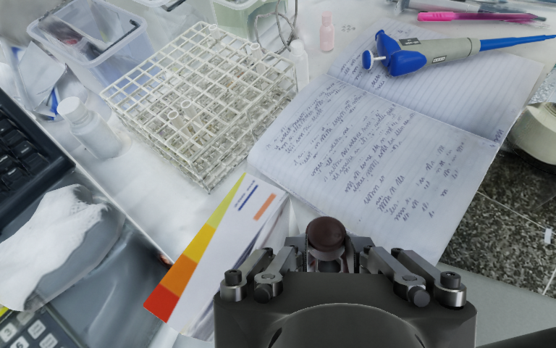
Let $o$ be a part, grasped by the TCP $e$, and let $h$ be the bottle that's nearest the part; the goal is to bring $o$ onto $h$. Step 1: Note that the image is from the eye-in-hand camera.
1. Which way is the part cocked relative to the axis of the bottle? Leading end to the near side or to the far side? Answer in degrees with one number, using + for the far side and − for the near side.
-7

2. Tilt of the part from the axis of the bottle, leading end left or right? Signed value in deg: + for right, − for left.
-1

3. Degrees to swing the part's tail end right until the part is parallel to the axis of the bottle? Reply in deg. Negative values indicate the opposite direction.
-1

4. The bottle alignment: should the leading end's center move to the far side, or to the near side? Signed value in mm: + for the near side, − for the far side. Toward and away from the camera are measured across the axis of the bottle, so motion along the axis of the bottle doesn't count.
5

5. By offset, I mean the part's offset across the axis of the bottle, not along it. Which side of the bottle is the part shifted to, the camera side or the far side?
The far side, 5 mm.
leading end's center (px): (326, 243)
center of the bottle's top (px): (329, 264)
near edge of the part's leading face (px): (325, 261)
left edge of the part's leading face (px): (306, 242)
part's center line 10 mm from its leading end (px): (326, 236)
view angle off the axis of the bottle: 17°
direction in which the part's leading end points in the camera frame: [0.10, 0.63, 0.77]

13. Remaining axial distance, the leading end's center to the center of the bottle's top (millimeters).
Can't tell exactly from this far: roughly 22 to 50 mm. A closer look would settle it.
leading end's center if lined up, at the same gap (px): (329, 250)
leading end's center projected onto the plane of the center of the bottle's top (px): (326, 258)
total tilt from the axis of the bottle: 7°
